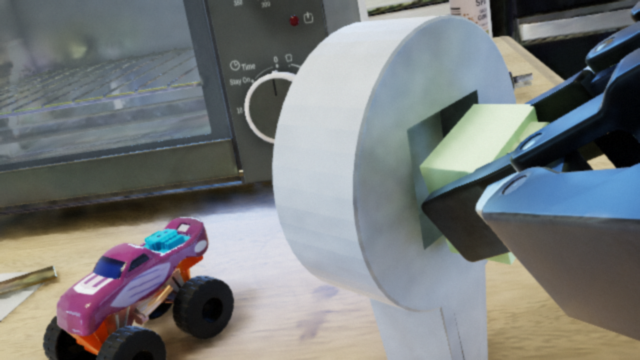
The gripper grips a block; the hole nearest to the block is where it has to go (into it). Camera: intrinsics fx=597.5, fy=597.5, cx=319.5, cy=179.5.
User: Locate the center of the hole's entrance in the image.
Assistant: (451, 167)

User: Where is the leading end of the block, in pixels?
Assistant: (462, 177)

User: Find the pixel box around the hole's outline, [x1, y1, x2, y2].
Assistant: [406, 89, 487, 250]

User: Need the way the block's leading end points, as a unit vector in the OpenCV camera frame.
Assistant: [-0.71, -0.09, 0.70]

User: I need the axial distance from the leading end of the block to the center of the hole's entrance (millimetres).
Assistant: 3

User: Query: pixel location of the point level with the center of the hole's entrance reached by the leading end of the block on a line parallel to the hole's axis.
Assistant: (453, 176)

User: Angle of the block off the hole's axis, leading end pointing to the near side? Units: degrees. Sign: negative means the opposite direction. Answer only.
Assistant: -1

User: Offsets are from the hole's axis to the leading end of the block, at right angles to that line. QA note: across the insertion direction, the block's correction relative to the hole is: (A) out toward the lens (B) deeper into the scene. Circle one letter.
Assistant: A

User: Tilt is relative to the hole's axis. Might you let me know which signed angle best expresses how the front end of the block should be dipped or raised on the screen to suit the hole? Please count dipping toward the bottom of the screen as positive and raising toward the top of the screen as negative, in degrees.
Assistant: -2°

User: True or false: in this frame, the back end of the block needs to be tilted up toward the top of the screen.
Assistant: False

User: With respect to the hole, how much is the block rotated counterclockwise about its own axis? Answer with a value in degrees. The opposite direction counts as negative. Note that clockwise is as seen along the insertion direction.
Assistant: 14

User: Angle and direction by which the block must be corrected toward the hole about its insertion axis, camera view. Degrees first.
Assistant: 14° clockwise

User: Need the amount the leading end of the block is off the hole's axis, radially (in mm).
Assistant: 3
